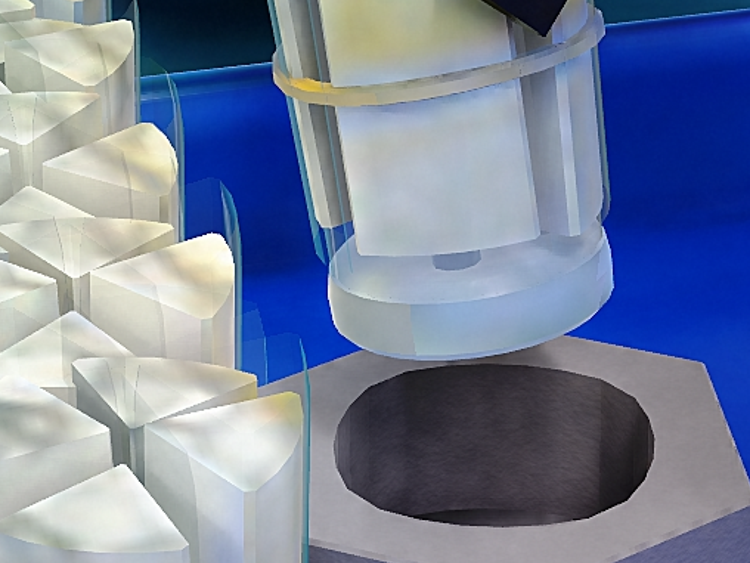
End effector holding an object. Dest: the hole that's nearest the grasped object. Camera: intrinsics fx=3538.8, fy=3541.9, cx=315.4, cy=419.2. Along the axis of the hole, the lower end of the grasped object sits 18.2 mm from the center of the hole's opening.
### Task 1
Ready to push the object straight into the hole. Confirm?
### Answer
Not yet. Swing the object's rear end 8° right and 7° toward the camera, pivoting on its bottom. Shift the object 3 mm right and 3 mm toward the camera. Then guide it straight in.

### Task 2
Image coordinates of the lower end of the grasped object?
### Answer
(474, 308)

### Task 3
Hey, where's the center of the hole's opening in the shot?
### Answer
(493, 442)

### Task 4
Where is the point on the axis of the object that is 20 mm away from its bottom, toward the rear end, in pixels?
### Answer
(454, 162)

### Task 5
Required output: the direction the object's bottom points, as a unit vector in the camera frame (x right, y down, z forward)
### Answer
[0.15, 0.91, 0.38]

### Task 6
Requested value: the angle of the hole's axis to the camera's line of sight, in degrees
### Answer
59

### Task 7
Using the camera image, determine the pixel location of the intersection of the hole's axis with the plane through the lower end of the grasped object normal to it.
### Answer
(494, 320)

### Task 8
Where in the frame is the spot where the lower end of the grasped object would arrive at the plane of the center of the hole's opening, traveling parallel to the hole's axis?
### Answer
(474, 430)

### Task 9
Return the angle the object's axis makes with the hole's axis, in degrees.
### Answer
10
